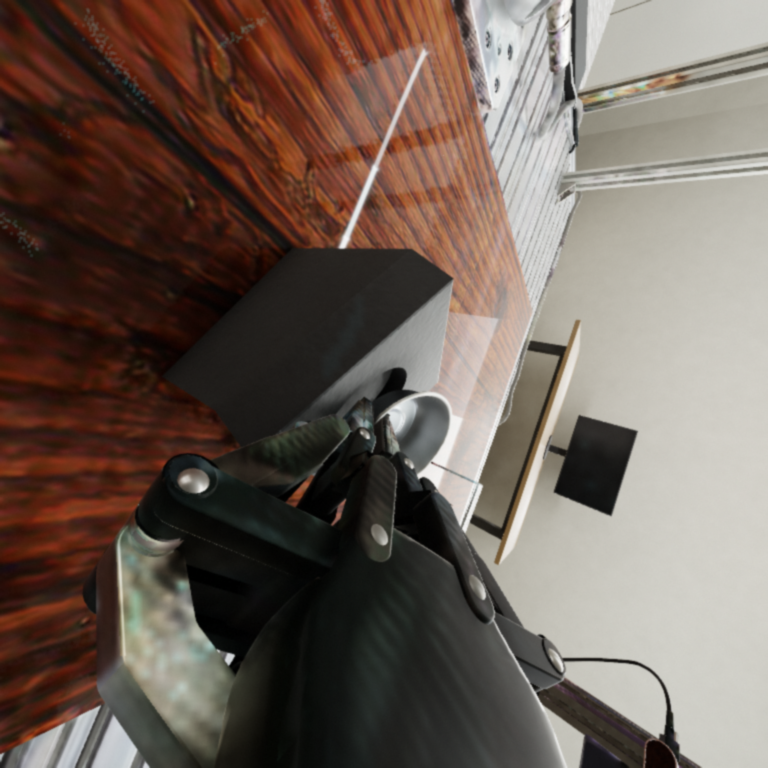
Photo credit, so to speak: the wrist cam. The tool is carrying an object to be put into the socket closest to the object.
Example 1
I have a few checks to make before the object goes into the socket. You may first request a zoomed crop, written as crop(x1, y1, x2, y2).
crop(310, 350, 460, 500)
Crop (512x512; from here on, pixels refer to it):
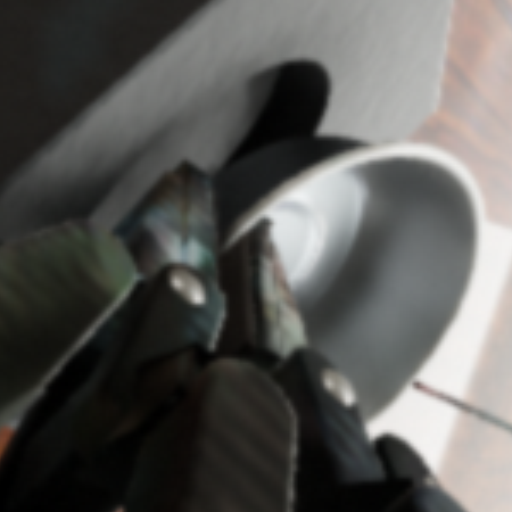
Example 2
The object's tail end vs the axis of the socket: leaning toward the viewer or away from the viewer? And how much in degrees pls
Toward, 23°
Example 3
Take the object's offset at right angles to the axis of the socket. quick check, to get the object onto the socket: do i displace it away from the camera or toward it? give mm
toward the camera, 11.5 mm
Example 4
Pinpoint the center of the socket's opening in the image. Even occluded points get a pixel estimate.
(196, 204)
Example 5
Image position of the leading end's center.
(256, 259)
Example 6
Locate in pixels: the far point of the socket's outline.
(232, 240)
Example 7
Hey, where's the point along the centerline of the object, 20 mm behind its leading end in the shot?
(319, 325)
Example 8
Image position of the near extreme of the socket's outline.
(146, 153)
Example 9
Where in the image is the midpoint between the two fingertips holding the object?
(192, 233)
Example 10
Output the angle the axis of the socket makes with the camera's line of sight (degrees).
72°
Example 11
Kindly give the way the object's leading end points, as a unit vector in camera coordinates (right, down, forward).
[-0.55, -0.49, 0.68]
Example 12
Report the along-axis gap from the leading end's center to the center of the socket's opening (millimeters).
12.4 mm
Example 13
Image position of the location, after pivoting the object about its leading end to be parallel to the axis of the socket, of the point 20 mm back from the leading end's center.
(330, 336)
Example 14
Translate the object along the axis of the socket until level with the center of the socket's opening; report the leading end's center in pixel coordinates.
(212, 215)
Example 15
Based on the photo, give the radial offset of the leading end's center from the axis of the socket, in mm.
11.5 mm
